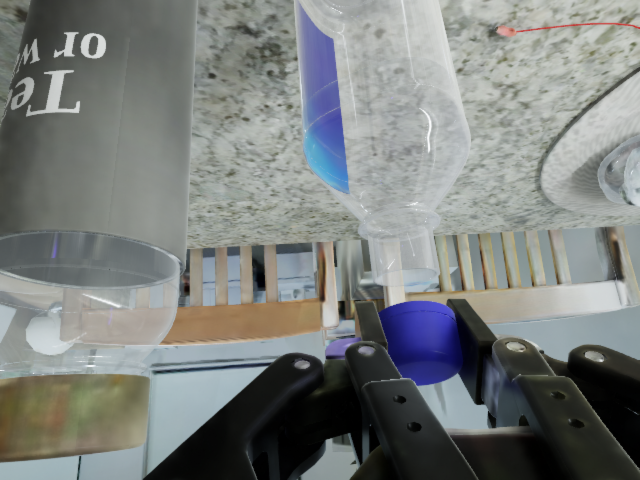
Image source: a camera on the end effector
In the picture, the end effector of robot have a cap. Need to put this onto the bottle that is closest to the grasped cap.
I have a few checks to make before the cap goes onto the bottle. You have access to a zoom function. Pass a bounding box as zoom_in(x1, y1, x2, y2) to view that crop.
zoom_in(330, 240, 520, 430)
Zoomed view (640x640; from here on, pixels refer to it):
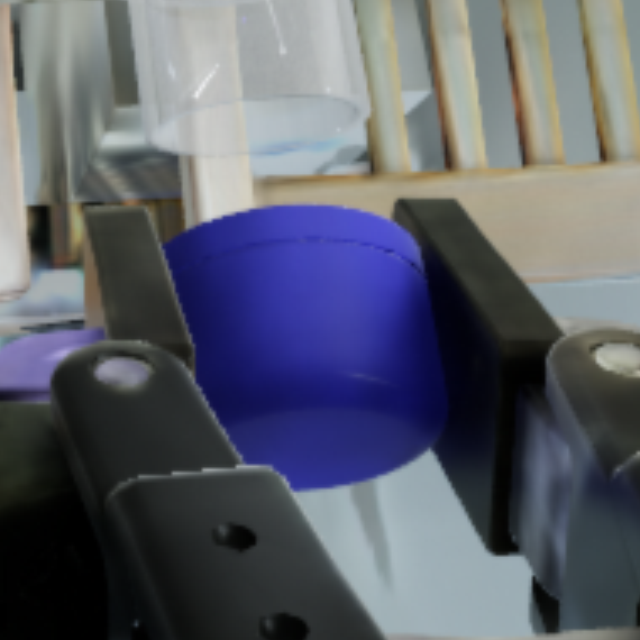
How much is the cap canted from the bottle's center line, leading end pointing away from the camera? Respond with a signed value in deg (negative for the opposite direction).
17
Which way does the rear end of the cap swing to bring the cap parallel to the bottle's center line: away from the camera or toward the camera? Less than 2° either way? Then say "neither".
Away
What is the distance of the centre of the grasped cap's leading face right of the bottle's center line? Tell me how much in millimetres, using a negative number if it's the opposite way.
0.0
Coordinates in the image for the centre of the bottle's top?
(256, 126)
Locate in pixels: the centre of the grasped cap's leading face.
(278, 272)
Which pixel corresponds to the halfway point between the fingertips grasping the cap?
(263, 284)
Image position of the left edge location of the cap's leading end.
(141, 288)
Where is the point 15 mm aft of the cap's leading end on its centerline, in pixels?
(299, 404)
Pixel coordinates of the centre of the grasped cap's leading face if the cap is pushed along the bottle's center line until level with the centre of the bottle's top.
(256, 126)
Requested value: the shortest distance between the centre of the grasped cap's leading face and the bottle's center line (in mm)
0.3 mm
